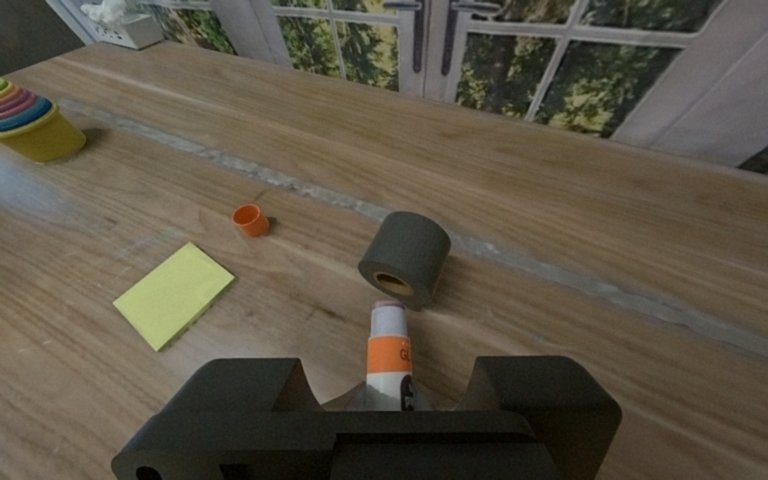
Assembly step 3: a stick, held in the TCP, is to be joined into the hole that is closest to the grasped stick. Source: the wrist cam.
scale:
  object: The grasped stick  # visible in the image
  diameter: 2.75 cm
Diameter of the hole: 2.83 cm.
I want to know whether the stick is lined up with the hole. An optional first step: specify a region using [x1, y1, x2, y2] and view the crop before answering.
[220, 190, 460, 430]
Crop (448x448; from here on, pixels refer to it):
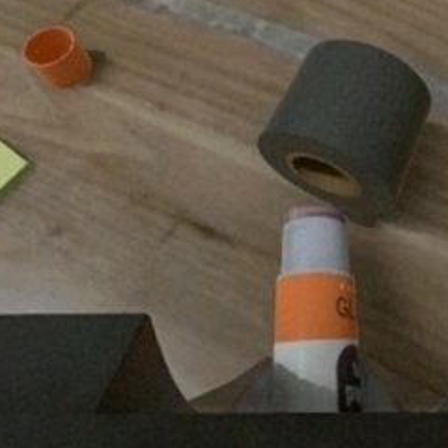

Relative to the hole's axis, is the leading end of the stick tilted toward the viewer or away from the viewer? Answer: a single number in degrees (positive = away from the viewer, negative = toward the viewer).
10

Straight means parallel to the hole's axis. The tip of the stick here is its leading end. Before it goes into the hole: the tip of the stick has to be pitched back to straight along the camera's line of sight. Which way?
Toward the lens

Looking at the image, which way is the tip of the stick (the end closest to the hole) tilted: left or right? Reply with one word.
left

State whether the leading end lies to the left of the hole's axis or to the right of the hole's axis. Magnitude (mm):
Right, 3.4 mm

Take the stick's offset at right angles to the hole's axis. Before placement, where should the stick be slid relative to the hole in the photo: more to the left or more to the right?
It should be slid more to the left.

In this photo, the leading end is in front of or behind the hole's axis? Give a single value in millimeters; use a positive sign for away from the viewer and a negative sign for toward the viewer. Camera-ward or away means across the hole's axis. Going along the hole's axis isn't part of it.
-1.2

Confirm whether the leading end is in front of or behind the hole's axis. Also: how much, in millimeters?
In front, 1.2 mm
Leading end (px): [314, 214]
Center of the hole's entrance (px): [322, 175]
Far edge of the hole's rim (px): [318, 186]
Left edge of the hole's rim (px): [291, 160]
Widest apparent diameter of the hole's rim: 69 px
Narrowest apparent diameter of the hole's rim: 24 px
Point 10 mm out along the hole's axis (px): [312, 197]
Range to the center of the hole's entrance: 18.4 cm
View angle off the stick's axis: 68°
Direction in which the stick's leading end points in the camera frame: [0.00, -0.79, 0.61]
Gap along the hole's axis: 16.2 mm
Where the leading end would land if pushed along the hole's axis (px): [330, 178]
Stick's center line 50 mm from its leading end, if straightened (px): [252, 348]
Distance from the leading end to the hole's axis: 3.6 mm
